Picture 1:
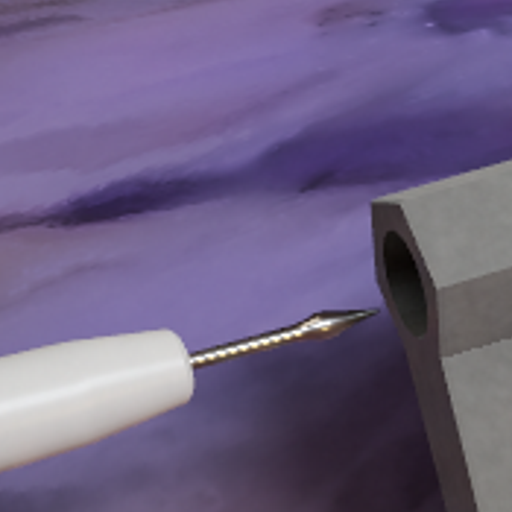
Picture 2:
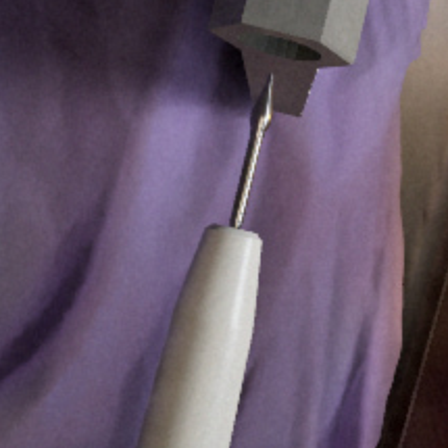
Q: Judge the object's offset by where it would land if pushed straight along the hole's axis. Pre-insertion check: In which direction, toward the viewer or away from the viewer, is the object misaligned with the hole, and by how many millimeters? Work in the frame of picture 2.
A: Away from the viewer, 1.7 mm
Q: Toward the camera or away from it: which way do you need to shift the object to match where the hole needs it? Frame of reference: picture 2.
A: Toward
